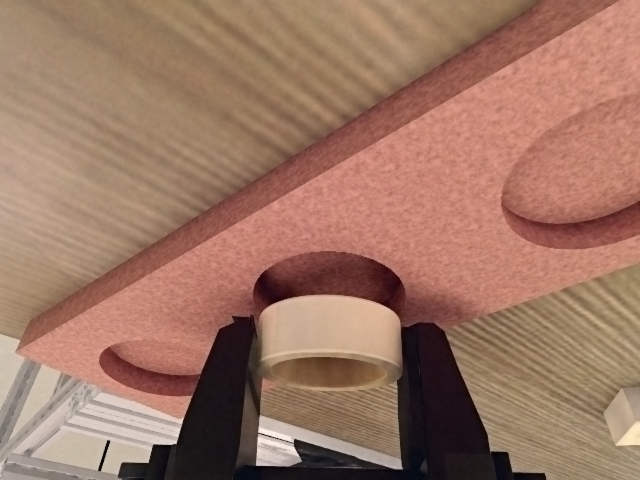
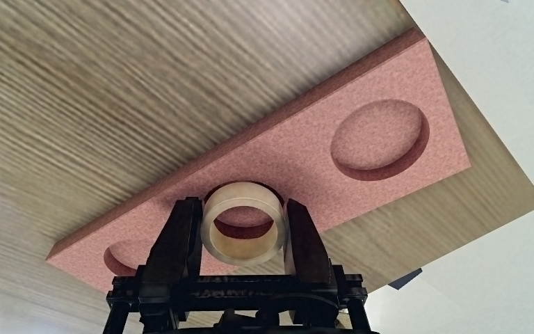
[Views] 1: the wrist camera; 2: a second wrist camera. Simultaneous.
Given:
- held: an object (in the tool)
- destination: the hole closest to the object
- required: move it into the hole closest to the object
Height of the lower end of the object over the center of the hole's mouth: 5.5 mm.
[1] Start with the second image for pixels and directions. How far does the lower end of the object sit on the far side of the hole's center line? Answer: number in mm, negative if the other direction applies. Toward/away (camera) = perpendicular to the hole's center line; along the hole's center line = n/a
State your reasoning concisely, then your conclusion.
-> The second image: leading end at (243, 215), hole at (244, 211)
The first image: leading end at (329, 321), hole at (329, 300)
Let g be the gap along the axis, d the offset away from the second image's camera, and s the offset to the right in the second image
s ≈ -0.2 mm
In the second image it looks 2.0 mm out along the axis: 0.72 g + 0.69 d = 2.0
In the first image it looks 6.1 mm out along the axis: 0.82 g - 0.57 d - 0.01 s = 6.1
Solving: g = 5.5 mm, d = -2.8 mm
Final answer: -2.8
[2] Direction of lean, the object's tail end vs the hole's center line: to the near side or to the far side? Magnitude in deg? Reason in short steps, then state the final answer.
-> Leading end at (243, 215)
10 mm back along its center line: (243, 228)
If it were straight, that would be at (243, 231)
The difference has a component of 2.7 px to the near side
At about 1.37 px/mm, that's 2.7 / 1.37 = 2.0 mm
Its tail end leans asin(2.0 / 10) = 12° that way, so its leading end points to the far side
Final answer: near side, 12 degrees
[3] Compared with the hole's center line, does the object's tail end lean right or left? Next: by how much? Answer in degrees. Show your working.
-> Leading end at (243, 215)
10 mm back along its center line: (243, 228)
If it were straight, that would be at (243, 231)
The difference has a component of 0.4 px right
At about 2.07 px/mm, that's 0.4 / 2.07 = 0.2 mm
Its tail end leans asin(0.2 / 10) = 1° that way, so its leading end points left
Final answer: right, 1 degree
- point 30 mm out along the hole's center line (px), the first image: (329, 400)
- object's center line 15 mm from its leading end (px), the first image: (328, 374)
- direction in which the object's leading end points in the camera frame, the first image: [0.03, -0.86, 0.50]
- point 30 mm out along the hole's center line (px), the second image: (242, 259)
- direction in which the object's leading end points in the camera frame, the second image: [-0.06, -0.45, 0.89]
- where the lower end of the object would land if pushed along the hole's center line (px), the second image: (243, 208)
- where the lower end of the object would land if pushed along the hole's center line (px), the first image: (329, 306)
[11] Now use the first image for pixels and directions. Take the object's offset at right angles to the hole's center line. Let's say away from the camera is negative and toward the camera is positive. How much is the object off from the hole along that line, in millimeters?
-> -2.8 mm
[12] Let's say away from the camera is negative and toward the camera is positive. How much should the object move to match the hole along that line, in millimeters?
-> +2.8 mm
